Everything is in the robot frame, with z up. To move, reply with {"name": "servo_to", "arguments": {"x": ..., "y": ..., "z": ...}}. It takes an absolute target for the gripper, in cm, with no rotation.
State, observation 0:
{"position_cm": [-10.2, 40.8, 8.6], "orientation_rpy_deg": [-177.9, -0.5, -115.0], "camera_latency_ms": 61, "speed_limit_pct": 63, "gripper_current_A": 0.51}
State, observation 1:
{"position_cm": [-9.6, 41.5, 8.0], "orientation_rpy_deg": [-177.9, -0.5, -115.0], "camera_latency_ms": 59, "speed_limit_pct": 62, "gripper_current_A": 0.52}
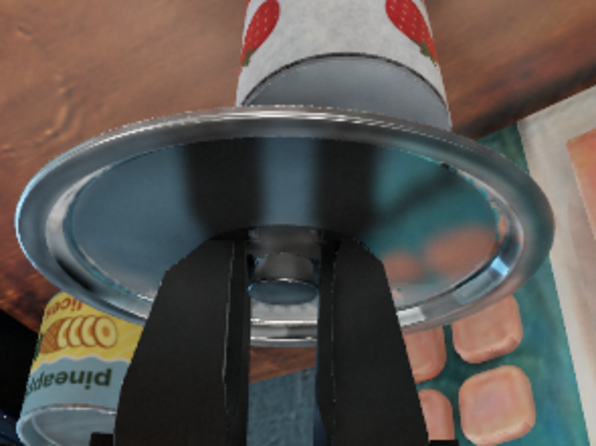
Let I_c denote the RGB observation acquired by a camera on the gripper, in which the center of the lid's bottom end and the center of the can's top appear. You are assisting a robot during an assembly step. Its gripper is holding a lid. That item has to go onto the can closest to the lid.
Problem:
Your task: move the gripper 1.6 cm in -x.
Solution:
{"name": "servo_to", "arguments": {"x": -11.2, "y": 41.5, "z": 8.0}}
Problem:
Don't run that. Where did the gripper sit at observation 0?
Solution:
[-10.2, 40.8, 8.6]
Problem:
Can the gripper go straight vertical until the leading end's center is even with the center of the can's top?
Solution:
{"name": "servo_to", "arguments": {"x": -9.6, "y": 41.5, "z": 5.7}}
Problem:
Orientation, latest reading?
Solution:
[-177.9, -0.5, -115.0]
